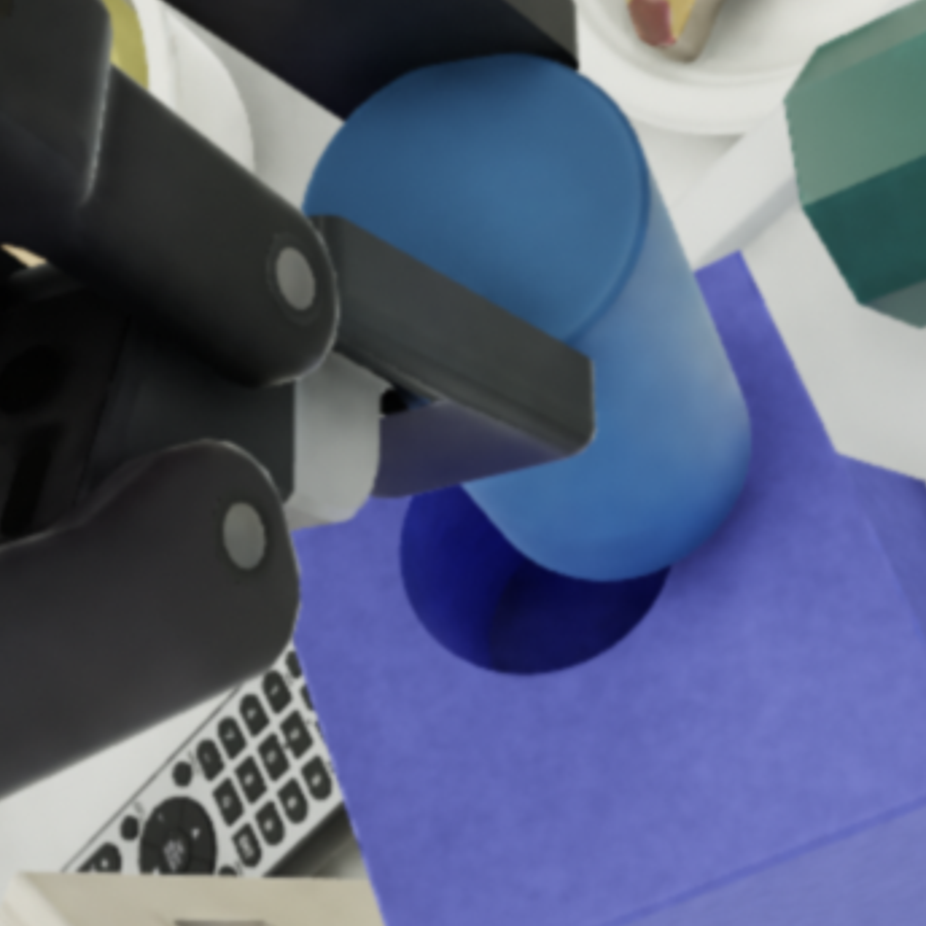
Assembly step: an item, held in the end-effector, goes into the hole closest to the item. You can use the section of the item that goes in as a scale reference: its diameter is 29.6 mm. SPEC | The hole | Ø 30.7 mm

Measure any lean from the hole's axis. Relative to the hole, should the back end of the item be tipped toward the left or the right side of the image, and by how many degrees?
Toward the left side, 1.8 degrees
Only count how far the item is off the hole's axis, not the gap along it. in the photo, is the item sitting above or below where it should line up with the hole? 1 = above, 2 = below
1
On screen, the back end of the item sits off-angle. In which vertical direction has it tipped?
Down
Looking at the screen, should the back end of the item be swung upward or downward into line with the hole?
upward
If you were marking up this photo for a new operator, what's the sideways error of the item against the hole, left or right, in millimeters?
Right, 9.4 mm
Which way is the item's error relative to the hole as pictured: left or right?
Right
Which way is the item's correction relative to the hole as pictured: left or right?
Left
